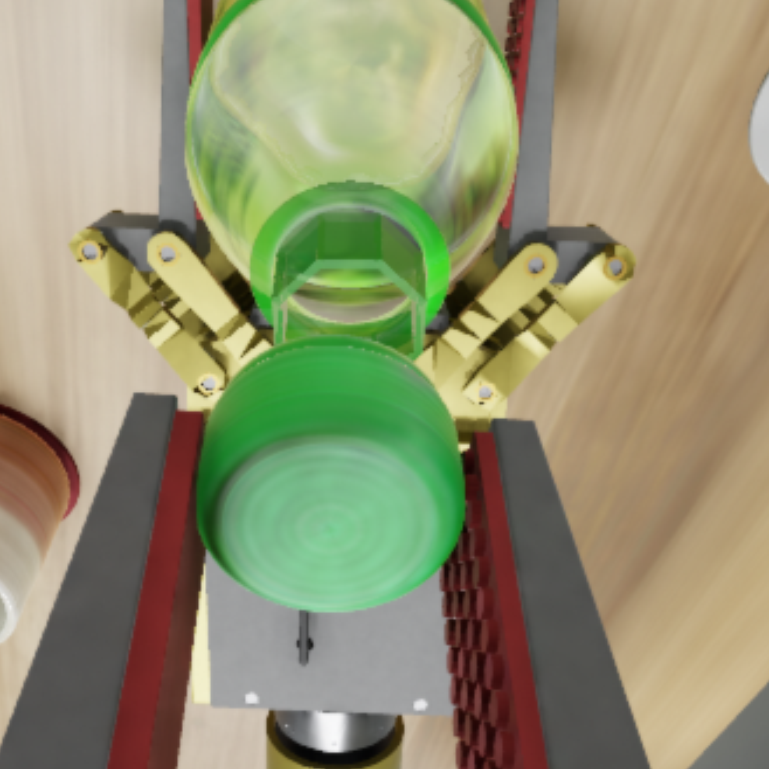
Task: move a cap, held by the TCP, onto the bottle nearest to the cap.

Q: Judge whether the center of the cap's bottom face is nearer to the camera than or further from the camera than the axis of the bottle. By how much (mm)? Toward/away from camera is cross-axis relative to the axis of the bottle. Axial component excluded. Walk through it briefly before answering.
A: Leading end at (330, 435), bottle at (348, 327)
Gap along the axis ≈ 32.5 mm
Pushed straight on, it lands at (335, 286)
Its miss has a component of 41.5 px nearer to the camera
Scale that way ≈ 5.77 px/mm
Offset = 41.5 / 5.77 = 7.2 mm
=> 7.2 mm nearer

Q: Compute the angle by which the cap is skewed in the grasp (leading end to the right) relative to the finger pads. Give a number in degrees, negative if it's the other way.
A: 0

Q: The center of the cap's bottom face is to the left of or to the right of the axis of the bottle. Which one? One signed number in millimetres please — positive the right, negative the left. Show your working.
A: Leading end at (330, 435), bottle at (348, 327)
Gap along the axis ≈ 32.5 mm
Pushed straight on, it lands at (335, 286)
Its miss has a component of 14.6 px to the left
Scale that way ≈ 6.77 px/mm
Offset = 14.6 / 6.77 = 2.2 mm
=> -2.2

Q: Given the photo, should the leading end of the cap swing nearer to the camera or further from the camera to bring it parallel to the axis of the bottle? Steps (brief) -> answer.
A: If it were straight, the cap would be seen about 42° from end-on
It's seen about 36° from end-on
Its back end leans 42 - 36 = 6° nearer to the camera, so its leading end points further from the camera
=> nearer

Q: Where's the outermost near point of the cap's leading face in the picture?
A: (331, 332)

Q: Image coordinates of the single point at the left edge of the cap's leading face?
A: (214, 433)

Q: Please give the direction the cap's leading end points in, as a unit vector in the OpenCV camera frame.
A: [0.01, -0.66, 0.75]

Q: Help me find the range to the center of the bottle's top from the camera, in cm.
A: 14.2 cm

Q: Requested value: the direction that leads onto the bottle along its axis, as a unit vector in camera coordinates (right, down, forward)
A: [0.02, -0.73, 0.69]

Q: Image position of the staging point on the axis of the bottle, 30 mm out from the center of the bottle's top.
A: (347, 464)

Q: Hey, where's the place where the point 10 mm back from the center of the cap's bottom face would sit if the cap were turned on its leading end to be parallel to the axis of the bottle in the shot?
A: (329, 494)

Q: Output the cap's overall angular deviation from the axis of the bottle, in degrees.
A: 6
